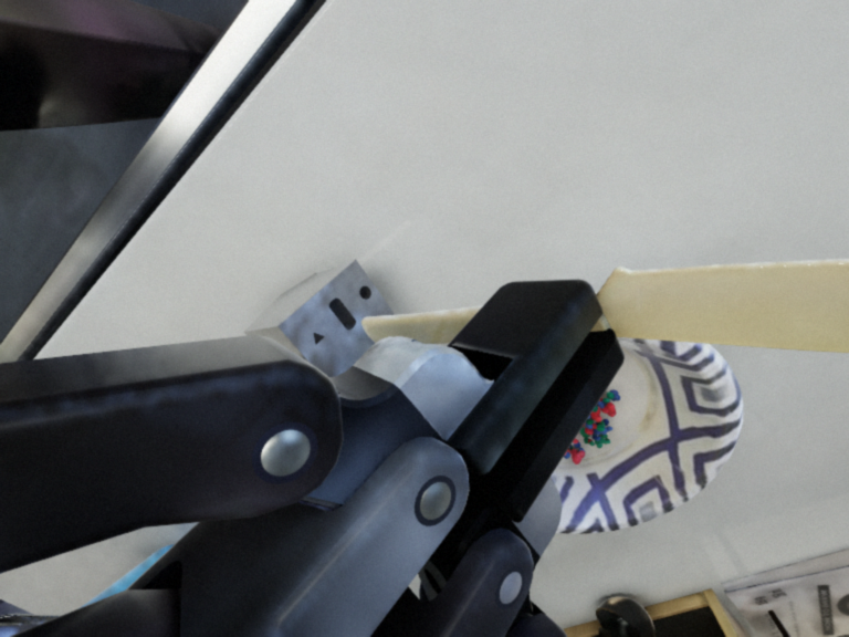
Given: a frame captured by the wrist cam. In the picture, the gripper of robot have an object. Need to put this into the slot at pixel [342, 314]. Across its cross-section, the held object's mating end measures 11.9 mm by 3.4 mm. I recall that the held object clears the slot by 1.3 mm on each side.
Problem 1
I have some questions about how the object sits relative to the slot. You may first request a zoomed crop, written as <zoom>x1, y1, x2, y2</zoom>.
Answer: <zoom>250, 250, 450, 450</zoom>
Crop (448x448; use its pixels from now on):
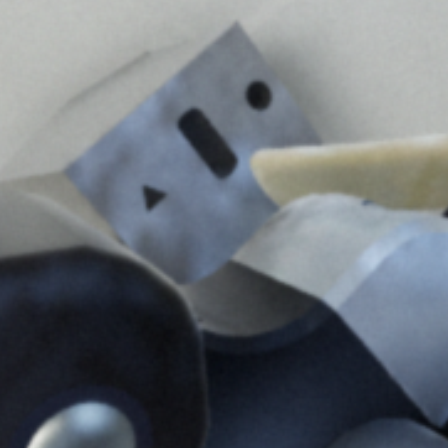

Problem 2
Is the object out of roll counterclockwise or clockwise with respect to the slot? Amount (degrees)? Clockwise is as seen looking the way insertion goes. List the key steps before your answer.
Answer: Across its leading end, its midline runs from (248, 159) to (284, 206)
Matched to the slot, that would run from (248, 159) to (284, 207)
So it's rolled about 0°
=> 0°

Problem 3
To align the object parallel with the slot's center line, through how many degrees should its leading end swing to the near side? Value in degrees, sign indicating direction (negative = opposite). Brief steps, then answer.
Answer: Leading end at (266, 183)
30 mm back along its center line: (390, 178)
If it were straight, that would be at (392, 172)
The difference has a component of 2.6 px to the near side
At about 5.64 px/mm, that's 2.6 / 5.64 = 0.5 mm
Its rear end leans asin(0.5 / 30) = 1° that way, so its leading end points to the far side
=> 1

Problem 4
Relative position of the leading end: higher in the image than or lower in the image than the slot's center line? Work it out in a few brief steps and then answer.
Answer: Leading end at (266, 183), slot at (208, 143)
Gap along the axis ≈ 25.7 mm
Pushed straight in, it lands at (188, 190)
Its miss has a component of 44.0 px toward the bottom of the picture
Scale that way ≈ 5.43 px/mm
Offset = 44.0 / 5.43 = 8.1 mm
=> Lower

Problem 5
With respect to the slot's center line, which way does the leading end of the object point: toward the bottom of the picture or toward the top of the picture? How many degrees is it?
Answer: Up, 1°

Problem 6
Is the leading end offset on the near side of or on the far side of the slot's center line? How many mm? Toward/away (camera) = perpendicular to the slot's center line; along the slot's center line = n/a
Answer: Near side, 5.4 mm

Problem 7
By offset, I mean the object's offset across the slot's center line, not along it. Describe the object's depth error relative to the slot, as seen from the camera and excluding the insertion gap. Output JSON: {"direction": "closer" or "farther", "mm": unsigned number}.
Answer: {"direction": "closer", "mm": 5.4}

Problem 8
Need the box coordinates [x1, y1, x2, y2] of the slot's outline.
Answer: [178, 107, 237, 179]
